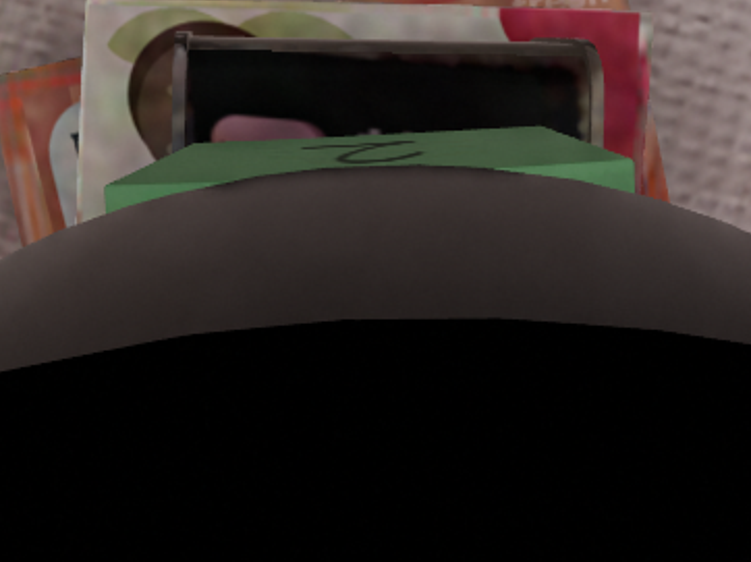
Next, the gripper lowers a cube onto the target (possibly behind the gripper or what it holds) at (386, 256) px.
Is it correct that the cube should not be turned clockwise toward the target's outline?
No
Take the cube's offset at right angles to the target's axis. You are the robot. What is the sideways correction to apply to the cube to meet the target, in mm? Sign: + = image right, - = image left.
+2.8 mm
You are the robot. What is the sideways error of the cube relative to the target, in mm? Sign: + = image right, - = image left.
-2.8 mm
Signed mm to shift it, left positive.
-2.8 mm
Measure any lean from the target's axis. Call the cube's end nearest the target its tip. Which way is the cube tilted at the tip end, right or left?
Right
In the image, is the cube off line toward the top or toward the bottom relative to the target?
Toward the bottom
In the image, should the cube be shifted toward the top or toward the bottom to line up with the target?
Toward the top
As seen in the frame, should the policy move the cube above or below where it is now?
Above
